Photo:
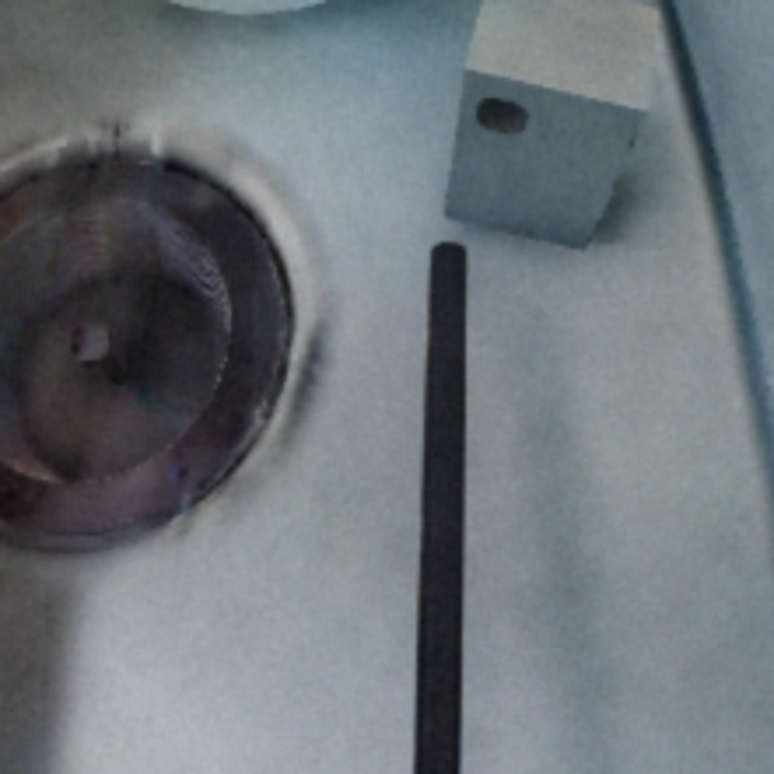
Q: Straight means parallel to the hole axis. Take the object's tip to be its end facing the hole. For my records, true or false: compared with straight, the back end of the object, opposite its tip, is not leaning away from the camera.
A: True
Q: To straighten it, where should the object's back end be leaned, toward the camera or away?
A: It should be leaned away from the camera.
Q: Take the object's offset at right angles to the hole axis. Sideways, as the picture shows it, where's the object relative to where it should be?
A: Too far left
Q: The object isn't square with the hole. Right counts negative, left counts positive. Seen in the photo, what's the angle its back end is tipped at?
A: -11°
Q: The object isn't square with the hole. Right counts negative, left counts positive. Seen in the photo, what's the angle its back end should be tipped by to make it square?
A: 11°
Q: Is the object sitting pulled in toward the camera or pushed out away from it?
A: Pushed out away from the camera, 10.0 mm.
